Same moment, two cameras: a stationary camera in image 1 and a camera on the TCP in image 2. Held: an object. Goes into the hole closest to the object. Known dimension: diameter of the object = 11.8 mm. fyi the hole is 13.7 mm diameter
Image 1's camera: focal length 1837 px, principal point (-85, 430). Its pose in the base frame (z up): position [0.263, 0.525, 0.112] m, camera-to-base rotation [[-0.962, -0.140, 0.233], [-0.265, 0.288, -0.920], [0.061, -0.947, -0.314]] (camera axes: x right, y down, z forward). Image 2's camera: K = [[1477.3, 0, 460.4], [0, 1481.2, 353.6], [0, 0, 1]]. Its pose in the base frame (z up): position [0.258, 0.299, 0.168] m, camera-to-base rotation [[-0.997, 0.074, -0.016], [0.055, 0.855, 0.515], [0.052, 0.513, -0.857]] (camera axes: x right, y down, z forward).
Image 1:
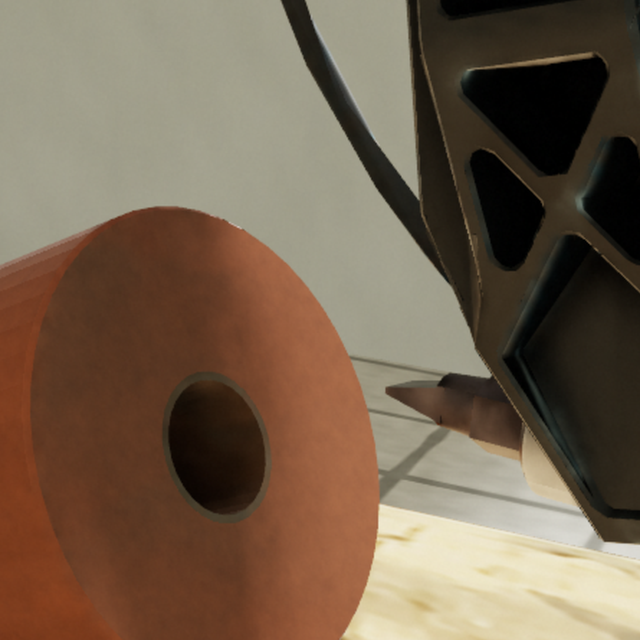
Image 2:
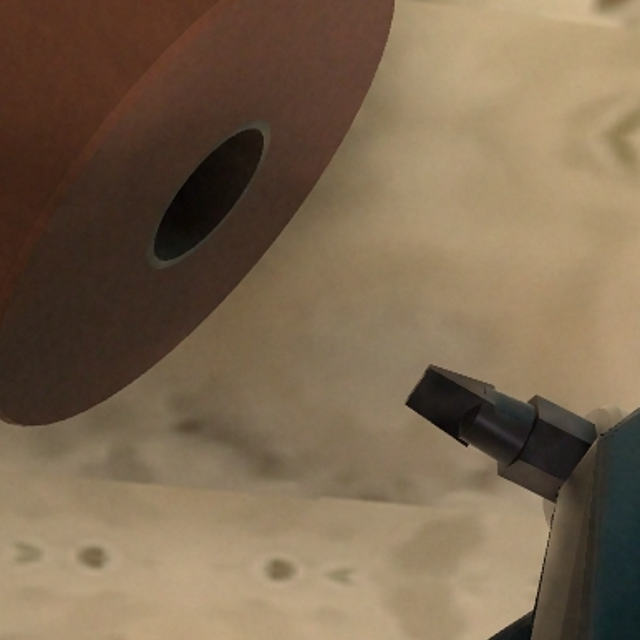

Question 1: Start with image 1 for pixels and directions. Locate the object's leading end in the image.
(398, 387)
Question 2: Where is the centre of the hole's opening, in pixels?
(218, 447)
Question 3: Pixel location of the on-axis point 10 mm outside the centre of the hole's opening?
(294, 427)
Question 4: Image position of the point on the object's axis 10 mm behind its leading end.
(497, 412)
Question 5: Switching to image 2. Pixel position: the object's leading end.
(417, 384)
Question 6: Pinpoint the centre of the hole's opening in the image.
(210, 195)
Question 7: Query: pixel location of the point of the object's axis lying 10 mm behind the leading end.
(522, 437)
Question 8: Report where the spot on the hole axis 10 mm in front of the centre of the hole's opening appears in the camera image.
(302, 268)
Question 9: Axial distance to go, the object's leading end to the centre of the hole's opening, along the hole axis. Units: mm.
24 mm
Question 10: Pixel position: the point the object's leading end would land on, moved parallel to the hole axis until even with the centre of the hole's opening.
(196, 208)
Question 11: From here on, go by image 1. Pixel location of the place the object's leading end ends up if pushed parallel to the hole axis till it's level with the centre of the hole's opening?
(207, 437)
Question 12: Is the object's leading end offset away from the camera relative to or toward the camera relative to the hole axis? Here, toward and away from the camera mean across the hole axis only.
Toward
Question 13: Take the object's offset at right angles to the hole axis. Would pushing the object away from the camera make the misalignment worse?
No
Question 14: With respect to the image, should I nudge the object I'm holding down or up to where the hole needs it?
down
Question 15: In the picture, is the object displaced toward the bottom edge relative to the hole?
No
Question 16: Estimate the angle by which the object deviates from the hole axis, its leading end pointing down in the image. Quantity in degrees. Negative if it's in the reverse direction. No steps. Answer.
-25
